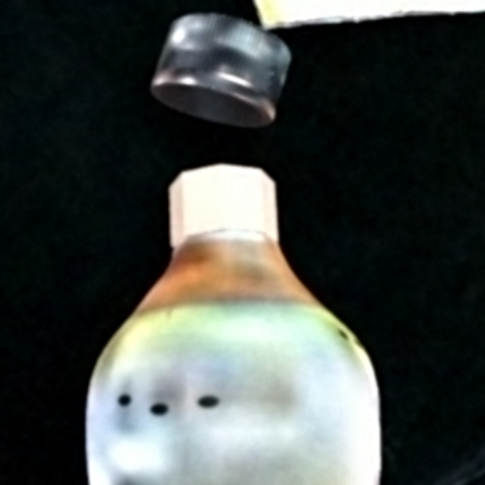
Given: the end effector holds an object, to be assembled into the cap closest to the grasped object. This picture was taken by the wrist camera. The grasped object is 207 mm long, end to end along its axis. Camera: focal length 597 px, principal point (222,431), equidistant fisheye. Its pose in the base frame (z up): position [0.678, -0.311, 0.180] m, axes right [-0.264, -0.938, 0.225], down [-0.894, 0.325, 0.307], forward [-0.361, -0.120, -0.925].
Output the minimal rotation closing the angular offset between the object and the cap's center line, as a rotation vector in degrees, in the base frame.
[-8, -14, -14]

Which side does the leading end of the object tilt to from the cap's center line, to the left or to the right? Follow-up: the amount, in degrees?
Left, 16.4°

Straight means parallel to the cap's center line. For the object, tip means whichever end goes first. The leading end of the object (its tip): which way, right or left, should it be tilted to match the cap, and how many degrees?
Right, 16.4°

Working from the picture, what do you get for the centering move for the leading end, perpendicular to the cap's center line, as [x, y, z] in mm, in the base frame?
[4.0, 6.5, -2.0]

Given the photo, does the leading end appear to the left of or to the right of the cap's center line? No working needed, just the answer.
Right

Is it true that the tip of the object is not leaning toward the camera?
Yes

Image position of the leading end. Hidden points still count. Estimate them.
(221,184)

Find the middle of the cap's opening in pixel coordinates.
(211,105)

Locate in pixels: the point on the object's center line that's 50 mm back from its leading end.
(230,387)

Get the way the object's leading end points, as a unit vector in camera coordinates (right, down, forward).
[-0.04, -1.00, -0.06]

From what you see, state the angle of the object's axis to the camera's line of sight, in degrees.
69.7°

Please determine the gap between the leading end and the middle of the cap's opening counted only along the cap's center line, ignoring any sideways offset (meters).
0.0191 m

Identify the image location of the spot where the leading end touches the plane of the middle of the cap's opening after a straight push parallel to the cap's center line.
(242,112)

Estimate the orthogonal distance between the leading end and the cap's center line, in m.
0.0079 m
